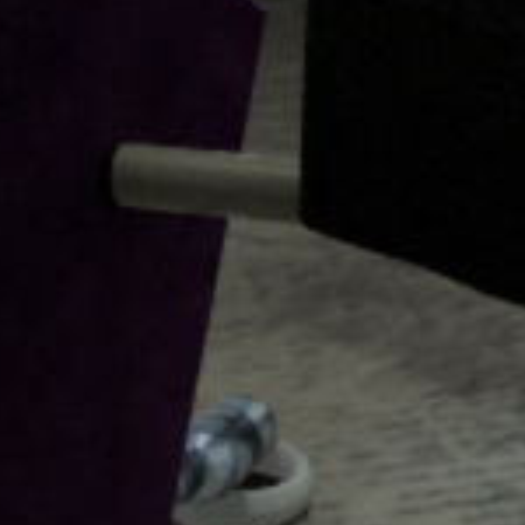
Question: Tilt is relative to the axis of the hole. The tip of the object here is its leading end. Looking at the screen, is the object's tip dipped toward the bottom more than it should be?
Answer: Yes
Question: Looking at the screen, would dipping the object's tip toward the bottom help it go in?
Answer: No
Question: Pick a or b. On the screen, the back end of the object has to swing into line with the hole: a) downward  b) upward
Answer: a
